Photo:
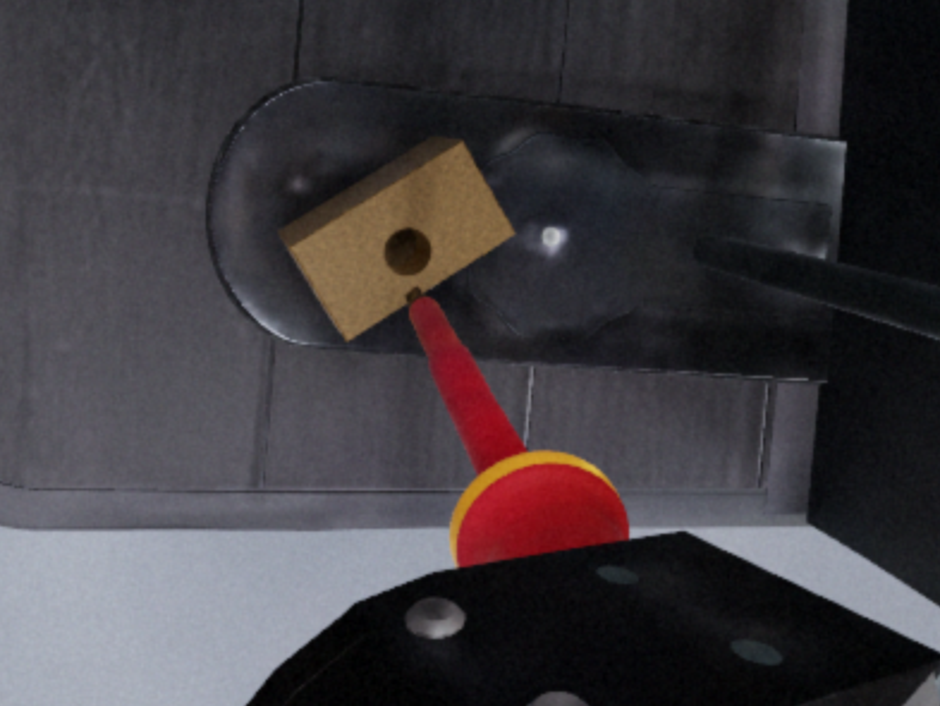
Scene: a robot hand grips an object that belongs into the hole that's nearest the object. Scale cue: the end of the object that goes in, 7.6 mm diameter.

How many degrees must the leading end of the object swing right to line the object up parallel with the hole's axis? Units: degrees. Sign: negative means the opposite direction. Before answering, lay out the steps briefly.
Leading end at [413, 290]
50 mm back along its center line: [452, 370]
If it were straight, that would be at [470, 335]
The difference has a component of 16.9 px left
At about 4.74 px/mm, that's 16.9 / 4.74 = 3.6 mm
Its tail end leans asin(3.6 / 50) = 4° that way, so its leading end points right
Final answer: -4
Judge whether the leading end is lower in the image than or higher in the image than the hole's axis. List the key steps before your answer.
Leading end at [413, 290], hole at [407, 252]
Gap along the axis ≈ 6.3 mm
Pushed straight in, it lands at [407, 286]
Its miss has a component of 34.3 px down in the image
Scale that way ≈ 3.83 px/mm
Offset = 34.3 / 3.83 = 9.0 mm
Final answer: Lower
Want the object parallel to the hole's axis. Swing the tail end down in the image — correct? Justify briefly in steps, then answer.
Leading end at [413, 290]
50 mm back along its center line: [452, 370]
If it were straight, that would be at [470, 335]
The difference has a component of 35.0 px down in the image
At about 4.86 px/mm, that's 35.0 / 4.86 = 7.2 mm
Its tail end leans asin(7.2 / 50) = 8° that way, so its leading end points up in the image
Final answer: No
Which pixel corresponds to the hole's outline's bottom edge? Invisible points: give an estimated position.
[407, 276]
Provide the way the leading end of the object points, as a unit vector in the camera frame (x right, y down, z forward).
[-0.12, -0.19, 0.97]
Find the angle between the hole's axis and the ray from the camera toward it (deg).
16°
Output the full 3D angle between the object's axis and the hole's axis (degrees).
9°
